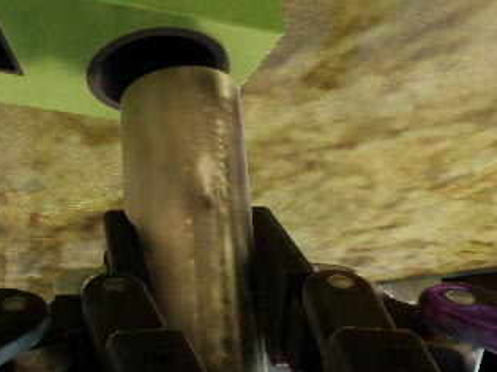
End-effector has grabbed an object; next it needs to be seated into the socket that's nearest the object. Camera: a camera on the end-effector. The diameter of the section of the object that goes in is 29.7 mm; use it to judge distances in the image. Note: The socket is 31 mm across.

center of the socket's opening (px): [157, 75]
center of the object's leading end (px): [178, 97]
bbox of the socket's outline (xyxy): [97, 35, 218, 109]
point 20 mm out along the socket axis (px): [160, 140]
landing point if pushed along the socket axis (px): [177, 72]
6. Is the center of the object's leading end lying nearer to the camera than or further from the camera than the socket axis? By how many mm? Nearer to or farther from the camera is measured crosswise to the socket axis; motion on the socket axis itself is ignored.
0.1 mm nearer
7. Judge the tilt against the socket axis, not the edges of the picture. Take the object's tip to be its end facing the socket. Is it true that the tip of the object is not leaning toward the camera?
No
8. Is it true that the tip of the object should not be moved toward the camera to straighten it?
Yes
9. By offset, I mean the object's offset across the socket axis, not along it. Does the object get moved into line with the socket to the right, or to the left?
left
